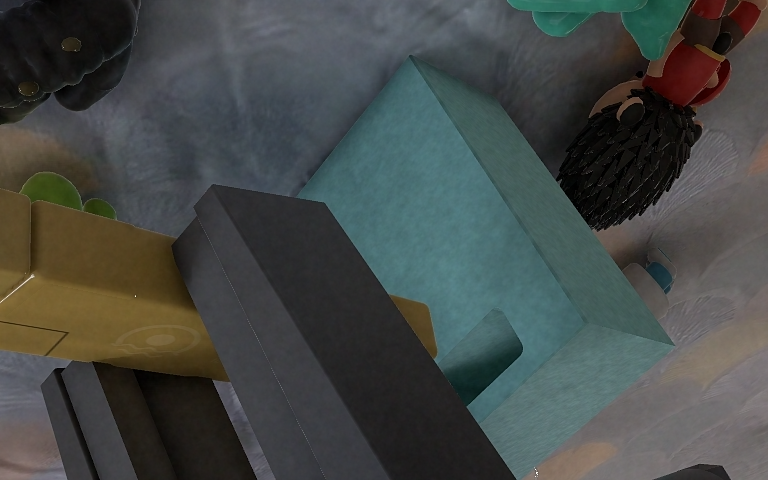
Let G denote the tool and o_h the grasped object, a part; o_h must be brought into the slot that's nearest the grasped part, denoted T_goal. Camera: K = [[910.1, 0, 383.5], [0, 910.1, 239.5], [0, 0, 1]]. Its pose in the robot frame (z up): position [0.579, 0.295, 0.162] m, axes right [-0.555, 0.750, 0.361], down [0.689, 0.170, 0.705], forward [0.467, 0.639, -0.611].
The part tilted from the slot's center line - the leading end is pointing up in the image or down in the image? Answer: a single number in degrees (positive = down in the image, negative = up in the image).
0.6
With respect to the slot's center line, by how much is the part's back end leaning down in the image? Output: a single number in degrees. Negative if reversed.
-0.6
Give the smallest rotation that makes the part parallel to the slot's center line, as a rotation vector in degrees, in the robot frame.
[1, 0, 2]
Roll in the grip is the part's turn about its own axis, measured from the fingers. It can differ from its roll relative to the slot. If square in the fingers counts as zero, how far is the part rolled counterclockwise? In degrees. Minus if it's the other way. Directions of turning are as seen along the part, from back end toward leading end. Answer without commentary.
-14.8
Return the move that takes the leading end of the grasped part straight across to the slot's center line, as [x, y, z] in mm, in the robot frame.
[-0.1, 0.0, -0.4]
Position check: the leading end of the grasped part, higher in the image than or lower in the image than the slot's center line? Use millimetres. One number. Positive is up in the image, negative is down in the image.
-0.4
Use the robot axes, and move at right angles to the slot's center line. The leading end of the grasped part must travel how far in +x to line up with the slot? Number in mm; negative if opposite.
-0.1
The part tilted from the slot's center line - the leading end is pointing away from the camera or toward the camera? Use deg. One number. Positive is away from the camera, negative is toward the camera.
1.9
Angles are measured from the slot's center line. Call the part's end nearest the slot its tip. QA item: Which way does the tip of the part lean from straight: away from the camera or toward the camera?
The tip leans 1.9° away from the camera.
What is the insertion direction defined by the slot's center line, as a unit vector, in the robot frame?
[0.06, 1.00, 0.00]
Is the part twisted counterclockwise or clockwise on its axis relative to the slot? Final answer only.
clockwise
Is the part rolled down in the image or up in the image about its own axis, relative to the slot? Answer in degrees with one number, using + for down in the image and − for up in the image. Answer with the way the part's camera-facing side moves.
18.2
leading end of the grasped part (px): [389, 353]
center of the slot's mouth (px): [470, 366]
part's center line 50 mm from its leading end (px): [156, 306]
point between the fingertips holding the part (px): [187, 308]
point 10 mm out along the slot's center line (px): [437, 360]
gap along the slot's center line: 23.2 mm
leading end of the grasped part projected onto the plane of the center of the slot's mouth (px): [471, 368]
